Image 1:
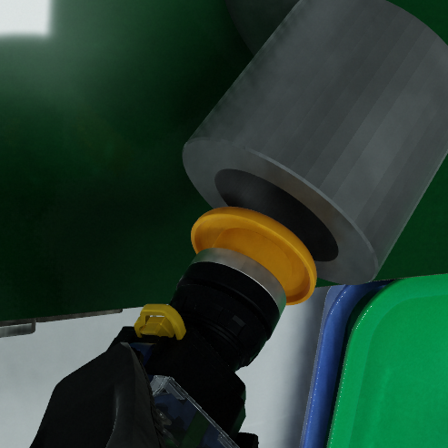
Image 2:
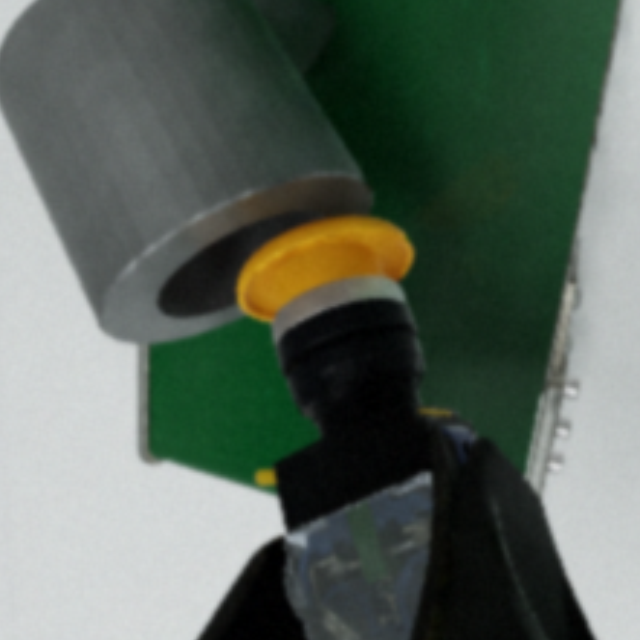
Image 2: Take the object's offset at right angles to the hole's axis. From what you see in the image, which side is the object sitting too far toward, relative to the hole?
The right

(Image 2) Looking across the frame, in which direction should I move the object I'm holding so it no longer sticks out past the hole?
To the left.

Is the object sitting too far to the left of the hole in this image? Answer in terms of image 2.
No

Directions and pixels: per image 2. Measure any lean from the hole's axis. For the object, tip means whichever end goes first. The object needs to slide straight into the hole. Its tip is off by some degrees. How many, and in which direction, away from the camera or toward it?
10 degrees, away from the camera.

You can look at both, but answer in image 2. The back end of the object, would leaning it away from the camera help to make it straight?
Yes

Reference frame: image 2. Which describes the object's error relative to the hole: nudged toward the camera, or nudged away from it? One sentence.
It's nudged away from the camera.

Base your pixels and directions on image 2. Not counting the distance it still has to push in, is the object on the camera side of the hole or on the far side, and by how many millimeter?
On the far side, 4.9 mm.

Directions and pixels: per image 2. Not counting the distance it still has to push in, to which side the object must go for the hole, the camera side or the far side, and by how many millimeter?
To the camera side, 4.9 mm.

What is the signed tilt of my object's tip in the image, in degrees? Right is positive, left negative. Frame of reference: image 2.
12°
